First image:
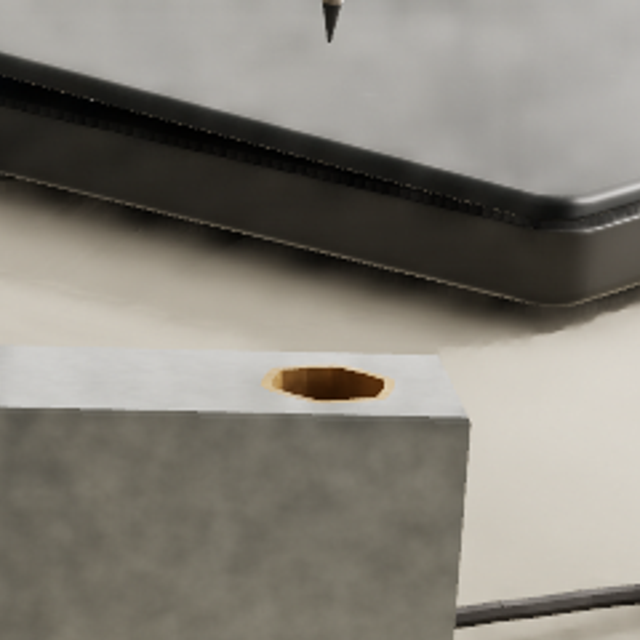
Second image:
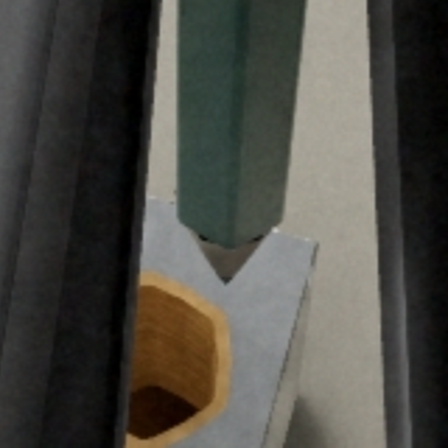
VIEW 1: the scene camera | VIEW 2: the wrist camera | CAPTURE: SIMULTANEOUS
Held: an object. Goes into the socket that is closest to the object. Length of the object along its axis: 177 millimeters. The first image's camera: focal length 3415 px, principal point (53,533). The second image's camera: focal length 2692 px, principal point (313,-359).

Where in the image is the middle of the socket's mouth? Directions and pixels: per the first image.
(328,383)
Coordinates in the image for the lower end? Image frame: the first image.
(329,42)
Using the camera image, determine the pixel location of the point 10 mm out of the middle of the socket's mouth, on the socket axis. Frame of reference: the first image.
(334,291)
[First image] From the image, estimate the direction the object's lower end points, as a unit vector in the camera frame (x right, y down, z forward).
[-0.05, 0.94, 0.33]
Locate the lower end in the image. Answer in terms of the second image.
(225,281)
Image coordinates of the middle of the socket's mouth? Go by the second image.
(146,361)
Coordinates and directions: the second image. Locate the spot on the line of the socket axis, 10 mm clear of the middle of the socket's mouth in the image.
(144,326)
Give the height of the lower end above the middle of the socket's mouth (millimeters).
37.6
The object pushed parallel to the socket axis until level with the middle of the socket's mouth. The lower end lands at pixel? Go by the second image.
(219,420)
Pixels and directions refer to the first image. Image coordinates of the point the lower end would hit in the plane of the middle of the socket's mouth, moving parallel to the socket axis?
(306,402)
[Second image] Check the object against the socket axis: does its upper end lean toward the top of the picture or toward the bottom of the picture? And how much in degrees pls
0.7 deg up
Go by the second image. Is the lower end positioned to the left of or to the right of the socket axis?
Right
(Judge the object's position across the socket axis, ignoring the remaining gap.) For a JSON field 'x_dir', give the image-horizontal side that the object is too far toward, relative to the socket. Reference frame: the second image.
right
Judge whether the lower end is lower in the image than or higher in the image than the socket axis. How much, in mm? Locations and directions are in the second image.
4.7 mm lower
